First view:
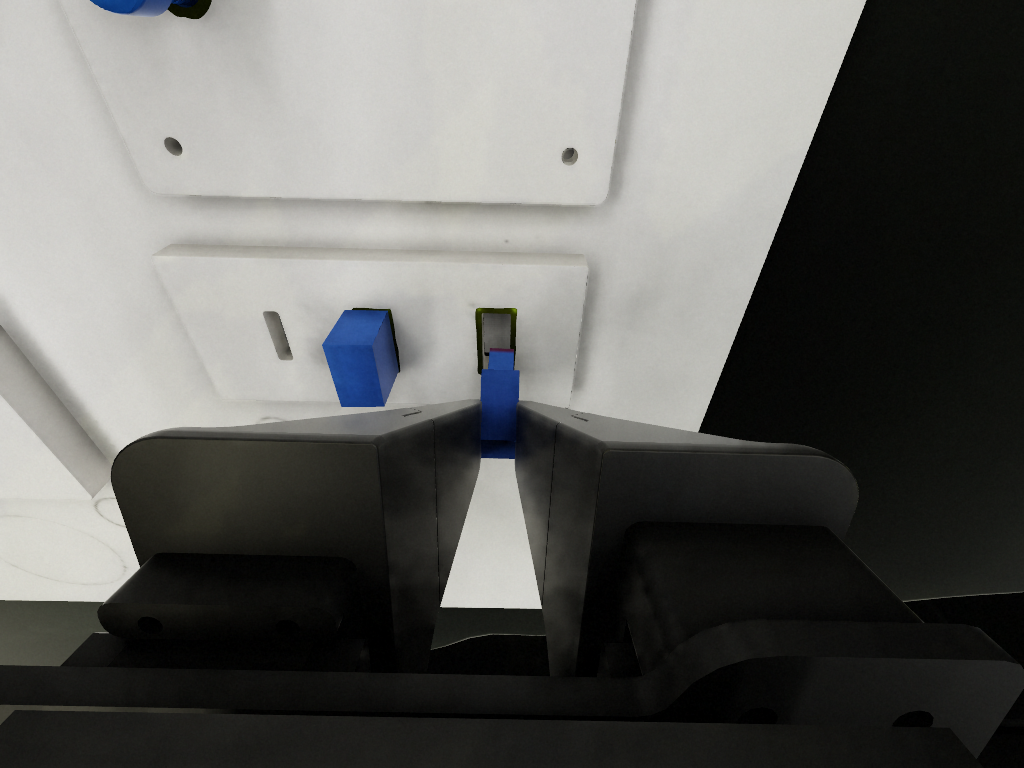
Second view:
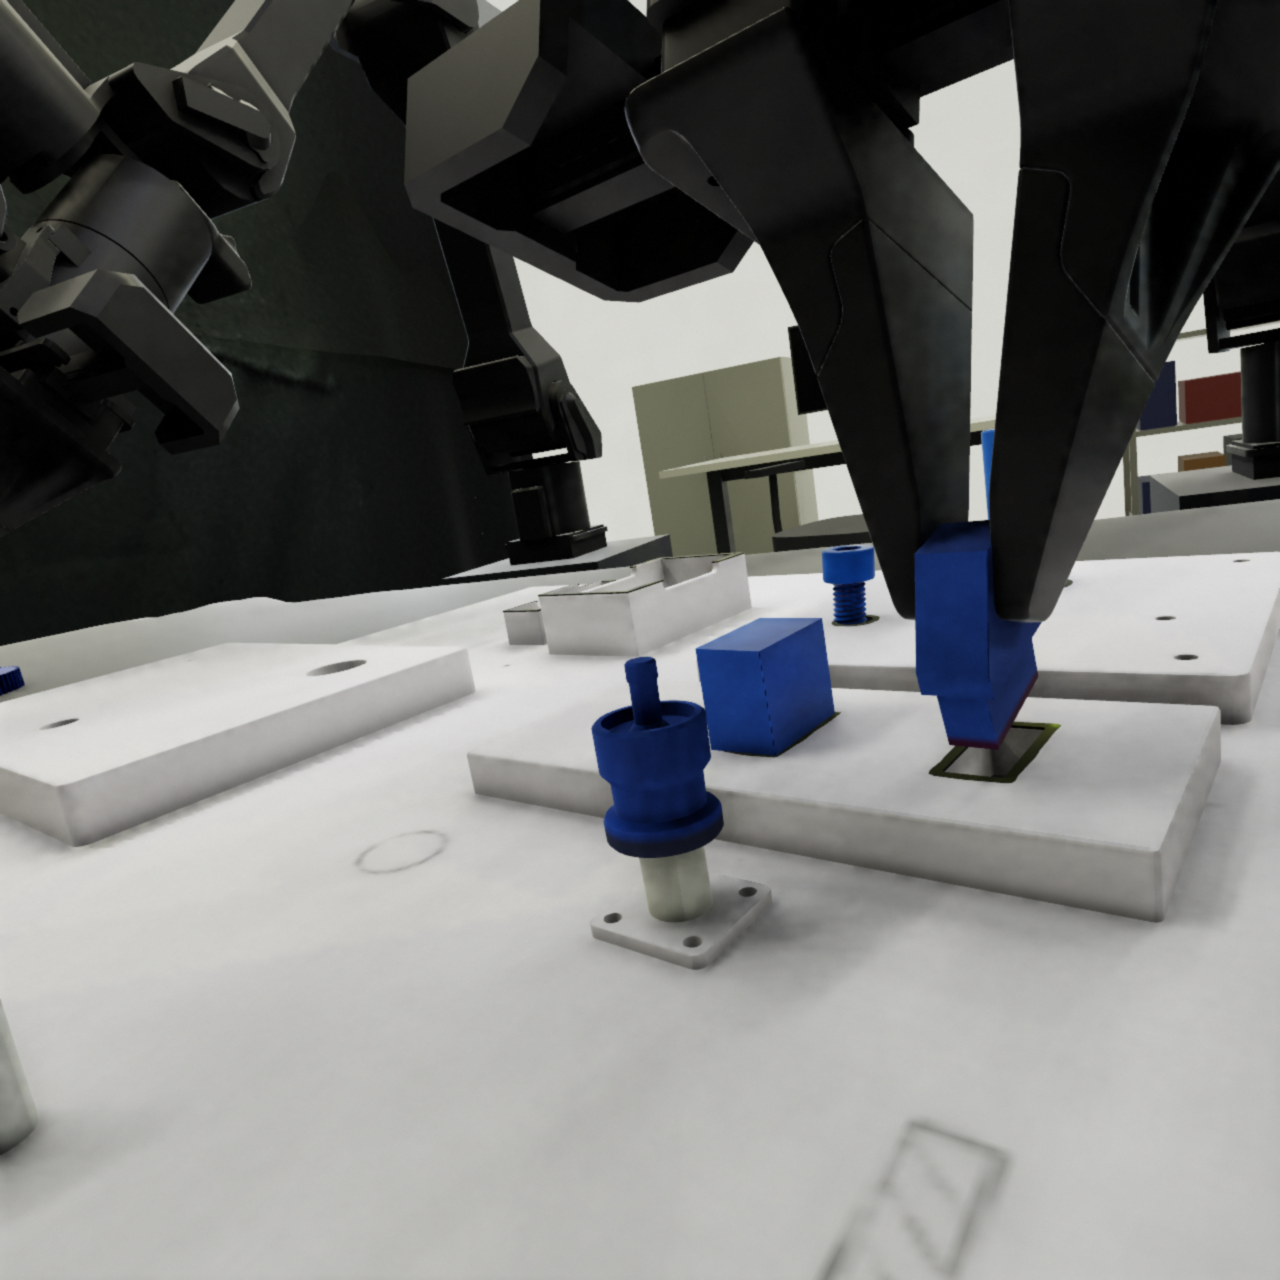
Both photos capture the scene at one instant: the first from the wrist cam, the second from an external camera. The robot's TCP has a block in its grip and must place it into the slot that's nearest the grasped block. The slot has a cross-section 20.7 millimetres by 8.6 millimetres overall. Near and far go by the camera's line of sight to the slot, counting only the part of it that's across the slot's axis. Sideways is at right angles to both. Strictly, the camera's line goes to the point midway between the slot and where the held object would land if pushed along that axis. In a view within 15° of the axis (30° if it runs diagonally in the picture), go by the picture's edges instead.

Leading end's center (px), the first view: (501, 369)
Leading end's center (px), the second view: (994, 710)
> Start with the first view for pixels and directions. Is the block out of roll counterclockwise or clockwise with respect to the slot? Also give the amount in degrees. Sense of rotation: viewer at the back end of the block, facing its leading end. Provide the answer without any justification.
Clockwise, 1°
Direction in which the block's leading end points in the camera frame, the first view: [0.02, -0.79, 0.61]
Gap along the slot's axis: 7.4 mm
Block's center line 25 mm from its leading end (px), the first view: (497, 444)
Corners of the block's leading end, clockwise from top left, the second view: (991, 674), (1038, 676), (998, 751), (947, 746)
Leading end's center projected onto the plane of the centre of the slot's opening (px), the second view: (998, 760)
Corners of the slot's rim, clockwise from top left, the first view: (481, 312), (511, 313), (509, 372), (482, 371)
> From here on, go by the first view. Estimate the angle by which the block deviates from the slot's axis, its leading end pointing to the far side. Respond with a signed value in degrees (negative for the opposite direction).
-15
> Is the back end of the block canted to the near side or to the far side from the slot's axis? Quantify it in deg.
Far side, 15°
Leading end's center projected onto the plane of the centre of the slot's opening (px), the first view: (501, 355)
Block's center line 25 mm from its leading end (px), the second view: (963, 546)
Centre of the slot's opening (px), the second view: (995, 748)
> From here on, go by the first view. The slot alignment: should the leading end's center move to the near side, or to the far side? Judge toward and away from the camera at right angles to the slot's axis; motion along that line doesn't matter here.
Near side
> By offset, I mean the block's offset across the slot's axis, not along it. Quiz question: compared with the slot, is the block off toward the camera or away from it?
Away from it
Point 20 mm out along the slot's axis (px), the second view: (984, 615)
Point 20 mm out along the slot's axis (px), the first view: (493, 385)
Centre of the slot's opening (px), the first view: (496, 343)
